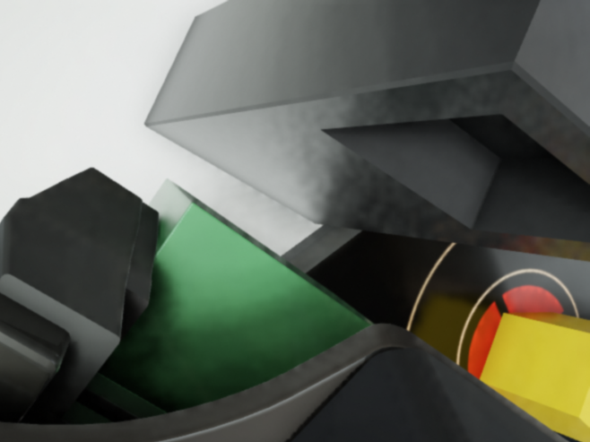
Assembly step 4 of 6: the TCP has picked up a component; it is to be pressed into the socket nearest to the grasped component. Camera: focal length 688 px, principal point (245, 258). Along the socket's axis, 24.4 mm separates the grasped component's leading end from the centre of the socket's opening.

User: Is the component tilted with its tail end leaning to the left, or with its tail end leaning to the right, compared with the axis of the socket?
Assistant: left

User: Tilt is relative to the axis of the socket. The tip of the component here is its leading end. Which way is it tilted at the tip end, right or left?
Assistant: right

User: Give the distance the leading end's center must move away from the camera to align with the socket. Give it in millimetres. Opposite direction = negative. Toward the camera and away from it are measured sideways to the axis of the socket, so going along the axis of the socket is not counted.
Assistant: +7

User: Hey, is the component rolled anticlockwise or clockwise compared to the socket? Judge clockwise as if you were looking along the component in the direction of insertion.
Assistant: anticlockwise

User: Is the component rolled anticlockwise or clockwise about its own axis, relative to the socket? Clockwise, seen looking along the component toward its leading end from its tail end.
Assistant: anticlockwise

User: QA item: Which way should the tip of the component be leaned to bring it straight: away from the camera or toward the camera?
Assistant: The tip should be leaned 6° away from the camera.

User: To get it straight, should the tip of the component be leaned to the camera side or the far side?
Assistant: Lean it 6° to the far side.

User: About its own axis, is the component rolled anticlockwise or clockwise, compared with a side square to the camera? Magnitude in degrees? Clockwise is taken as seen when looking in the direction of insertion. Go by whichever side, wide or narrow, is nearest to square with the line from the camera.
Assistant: clockwise, 18°
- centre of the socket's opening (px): (482, 185)
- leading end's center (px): (278, 257)
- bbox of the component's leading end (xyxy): [166, 177, 422, 360]
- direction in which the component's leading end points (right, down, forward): [0.57, -0.82, -0.05]
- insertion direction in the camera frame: [0.41, -0.91, 0.09]
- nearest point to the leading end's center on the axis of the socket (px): (423, 325)
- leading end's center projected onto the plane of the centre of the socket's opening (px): (343, 114)
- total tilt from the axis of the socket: 13°
